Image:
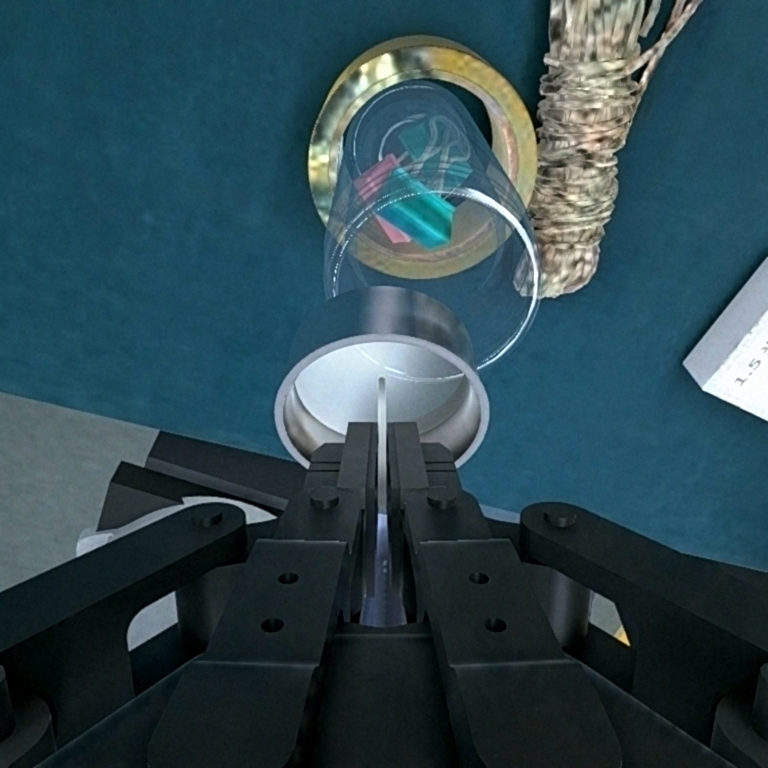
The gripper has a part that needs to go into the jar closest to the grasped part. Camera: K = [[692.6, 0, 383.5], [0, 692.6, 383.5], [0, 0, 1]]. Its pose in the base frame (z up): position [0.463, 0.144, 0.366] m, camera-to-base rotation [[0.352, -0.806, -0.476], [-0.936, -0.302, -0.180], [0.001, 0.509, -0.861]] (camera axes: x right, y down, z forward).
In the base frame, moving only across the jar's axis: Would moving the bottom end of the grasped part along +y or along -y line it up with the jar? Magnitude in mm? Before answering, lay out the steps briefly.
Move right ≈ 15.5 mm, along [0.43, -0.90, 0.00]
Move to the far side ≈ -8.9 mm, along [-0.90, -0.43, 0.00]
y: 15.5 × -0.9 + -8.9 × -0.43 = -10.1 mm
Answer: -y, 10.1 mm

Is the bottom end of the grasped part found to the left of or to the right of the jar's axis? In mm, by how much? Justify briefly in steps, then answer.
Leading end at (381, 362), jar at (434, 291)
Gap along the axis ≈ 22.9 mm
Pushed straight in, it lands at (382, 324)
Its miss has a component of 54.3 px left
Scale that way ≈ 3.51 px/mm
Offset = 54.3 / 3.51 = 15.5 mm
Answer: left, 15.5 mm

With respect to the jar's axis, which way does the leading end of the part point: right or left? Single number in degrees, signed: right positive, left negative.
1

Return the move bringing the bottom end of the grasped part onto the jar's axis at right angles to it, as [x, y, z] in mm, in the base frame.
[14.7, -10.1, 0.0]

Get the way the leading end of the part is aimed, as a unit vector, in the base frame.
[0.17, 0.07, -0.98]

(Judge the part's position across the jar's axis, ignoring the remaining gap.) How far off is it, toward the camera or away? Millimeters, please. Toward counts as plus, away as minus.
-8.9 mm

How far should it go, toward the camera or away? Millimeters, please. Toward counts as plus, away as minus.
+8.9 mm

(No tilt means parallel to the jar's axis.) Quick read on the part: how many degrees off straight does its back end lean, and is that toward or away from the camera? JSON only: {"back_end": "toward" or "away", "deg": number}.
{"back_end": "away", "deg": 10}

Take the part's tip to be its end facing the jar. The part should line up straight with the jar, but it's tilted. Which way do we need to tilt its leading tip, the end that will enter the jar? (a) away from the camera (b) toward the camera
a

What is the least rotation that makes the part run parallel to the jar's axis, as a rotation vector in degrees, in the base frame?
[-4, 10, 0]
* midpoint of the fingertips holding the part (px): (382, 474)
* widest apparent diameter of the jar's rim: 194 px
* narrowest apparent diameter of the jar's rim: 179 px
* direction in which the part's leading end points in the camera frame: [0.00, -0.66, 0.75]
